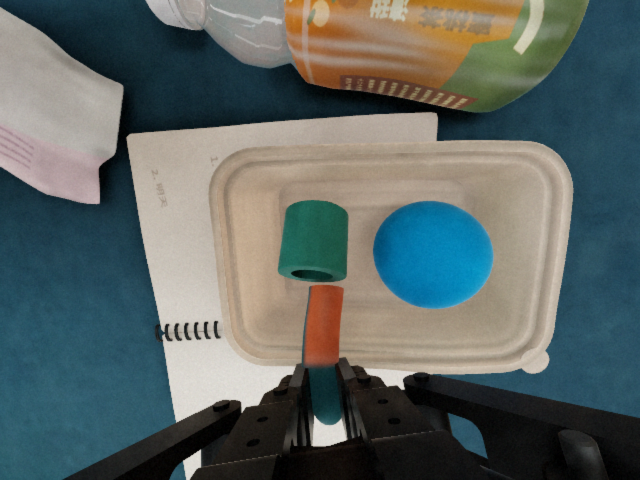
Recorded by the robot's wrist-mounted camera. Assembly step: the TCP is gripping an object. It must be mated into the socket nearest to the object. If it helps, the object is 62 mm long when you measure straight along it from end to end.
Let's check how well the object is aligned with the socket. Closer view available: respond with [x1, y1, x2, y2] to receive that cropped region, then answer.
[190, 230, 410, 450]
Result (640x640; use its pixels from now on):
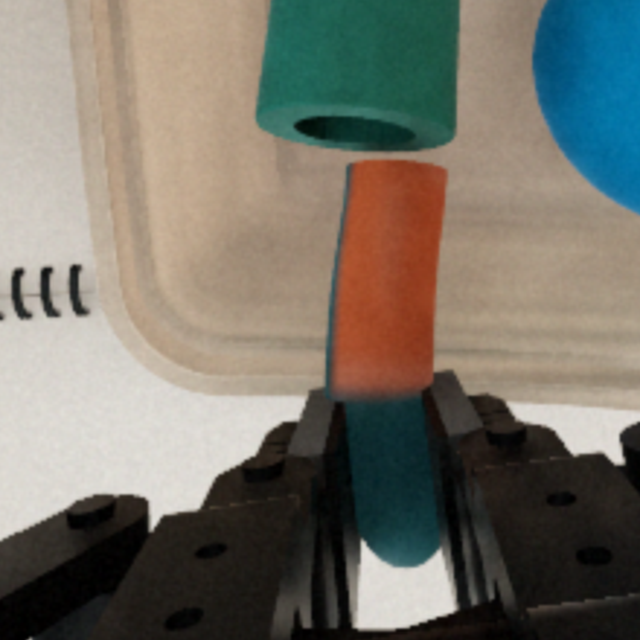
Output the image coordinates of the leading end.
(397, 167)
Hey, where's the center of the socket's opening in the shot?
(355, 131)
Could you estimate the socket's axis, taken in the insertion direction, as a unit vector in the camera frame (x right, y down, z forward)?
[0.07, -0.93, 0.36]
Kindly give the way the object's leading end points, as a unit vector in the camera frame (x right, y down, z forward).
[0.06, -0.94, 0.34]
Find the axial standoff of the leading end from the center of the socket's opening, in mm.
3
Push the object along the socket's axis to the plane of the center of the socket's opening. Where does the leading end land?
(398, 150)
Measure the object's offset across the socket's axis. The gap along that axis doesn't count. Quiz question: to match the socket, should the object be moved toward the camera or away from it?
Toward it
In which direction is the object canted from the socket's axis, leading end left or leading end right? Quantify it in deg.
1 degree left
